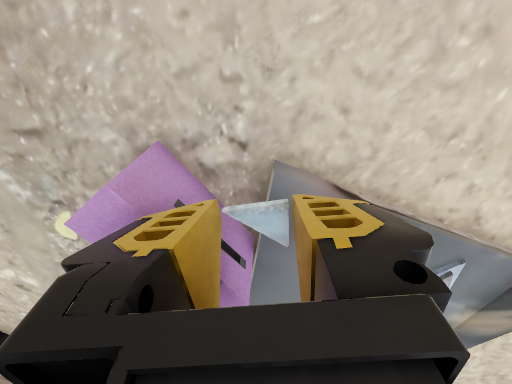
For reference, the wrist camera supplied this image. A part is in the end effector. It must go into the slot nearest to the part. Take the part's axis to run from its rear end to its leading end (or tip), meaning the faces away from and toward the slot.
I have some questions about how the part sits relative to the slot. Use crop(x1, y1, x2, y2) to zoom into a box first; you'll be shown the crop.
crop(130, 120, 330, 320)
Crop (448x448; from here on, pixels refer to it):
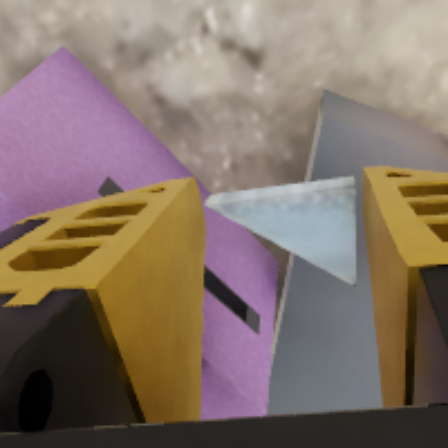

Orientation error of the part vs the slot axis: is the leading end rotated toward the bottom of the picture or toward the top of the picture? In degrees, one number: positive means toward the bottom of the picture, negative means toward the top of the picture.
9

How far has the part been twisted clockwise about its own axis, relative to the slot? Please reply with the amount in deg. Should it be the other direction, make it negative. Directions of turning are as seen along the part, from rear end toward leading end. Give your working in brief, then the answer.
Across its leading end, its midline runs from [205, 200] to [354, 282]
Matched to the slot, that would run from [207, 193] to [355, 290]
So it's rolled about 7° anticlockwise
So: -7

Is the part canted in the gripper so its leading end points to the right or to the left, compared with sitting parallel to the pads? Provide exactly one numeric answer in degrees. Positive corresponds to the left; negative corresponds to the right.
43

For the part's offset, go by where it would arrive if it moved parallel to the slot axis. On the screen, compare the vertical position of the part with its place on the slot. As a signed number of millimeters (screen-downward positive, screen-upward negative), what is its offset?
+9.0 mm

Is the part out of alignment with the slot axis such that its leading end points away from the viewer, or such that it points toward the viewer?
Away

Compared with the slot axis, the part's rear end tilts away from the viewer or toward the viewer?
Toward

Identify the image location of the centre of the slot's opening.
[186, 260]

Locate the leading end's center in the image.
[284, 243]

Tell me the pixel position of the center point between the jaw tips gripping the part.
[281, 202]

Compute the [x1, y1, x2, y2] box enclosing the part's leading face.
[204, 195, 355, 287]

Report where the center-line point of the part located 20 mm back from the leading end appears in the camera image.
[341, 192]

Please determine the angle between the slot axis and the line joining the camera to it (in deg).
56°

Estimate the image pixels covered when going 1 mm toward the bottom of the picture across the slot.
4.0

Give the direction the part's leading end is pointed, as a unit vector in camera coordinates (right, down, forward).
[-0.61, 0.63, 0.48]

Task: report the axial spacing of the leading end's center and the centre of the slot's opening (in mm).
24.7 mm

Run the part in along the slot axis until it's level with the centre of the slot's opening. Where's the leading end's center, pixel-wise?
[206, 290]
